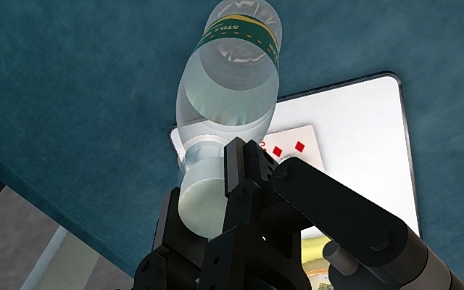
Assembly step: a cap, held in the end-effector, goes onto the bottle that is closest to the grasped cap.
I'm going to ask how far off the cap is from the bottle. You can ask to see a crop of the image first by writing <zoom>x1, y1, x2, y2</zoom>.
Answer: <zoom>140, 100, 300, 260</zoom>
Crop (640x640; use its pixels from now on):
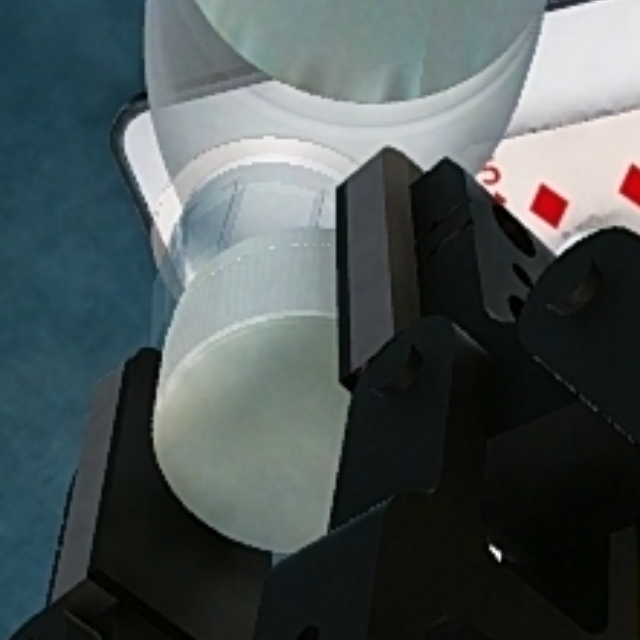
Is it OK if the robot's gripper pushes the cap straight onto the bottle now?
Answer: No. Tilt the cap's rear end 6° left and 3° away from the camera, pivoting on its leading end. Shift the cap 6 mm left and 4 mm away from the camera. Then guide it straight on.
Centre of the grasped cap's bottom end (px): (311, 345)
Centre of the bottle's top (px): (258, 336)
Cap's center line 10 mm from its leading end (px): (309, 402)
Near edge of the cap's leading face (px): (339, 227)
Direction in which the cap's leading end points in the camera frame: [-0.01, -0.51, 0.86]
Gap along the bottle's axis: 4 mm
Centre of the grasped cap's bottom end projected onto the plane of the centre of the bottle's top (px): (316, 321)
